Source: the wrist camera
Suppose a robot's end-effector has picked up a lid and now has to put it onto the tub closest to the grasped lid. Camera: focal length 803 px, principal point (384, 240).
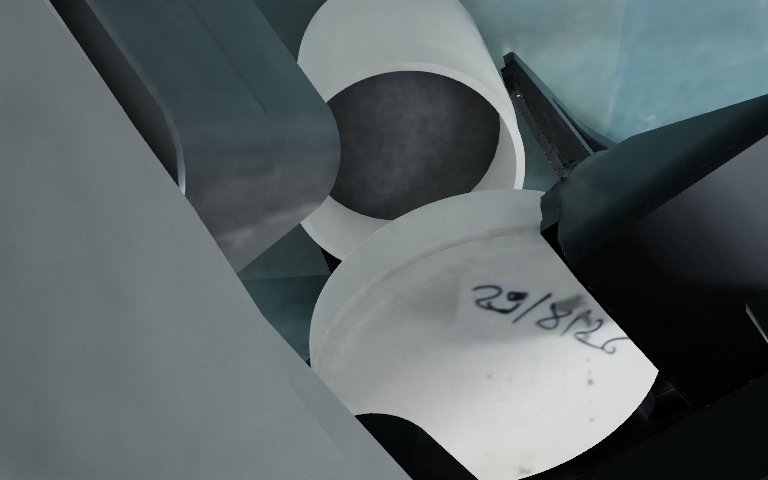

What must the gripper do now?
Swing the lid's back end 5° left and 7° toward the camera, pivoting on its leading end. Move the lid 9 mm left and 12 mm toward the camera. Then slide it straight on.
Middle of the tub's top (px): (405, 176)
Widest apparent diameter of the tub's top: 239 px
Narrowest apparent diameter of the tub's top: 212 px
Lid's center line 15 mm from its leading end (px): (496, 384)
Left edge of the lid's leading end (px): (313, 362)
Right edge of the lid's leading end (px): (639, 285)
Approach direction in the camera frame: [-0.04, -0.54, 0.84]
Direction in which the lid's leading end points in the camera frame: [-0.15, -0.62, 0.77]
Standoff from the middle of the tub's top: 40 mm
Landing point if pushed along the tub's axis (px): (452, 214)
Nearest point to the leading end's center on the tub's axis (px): (420, 280)
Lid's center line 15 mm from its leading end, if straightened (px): (488, 378)
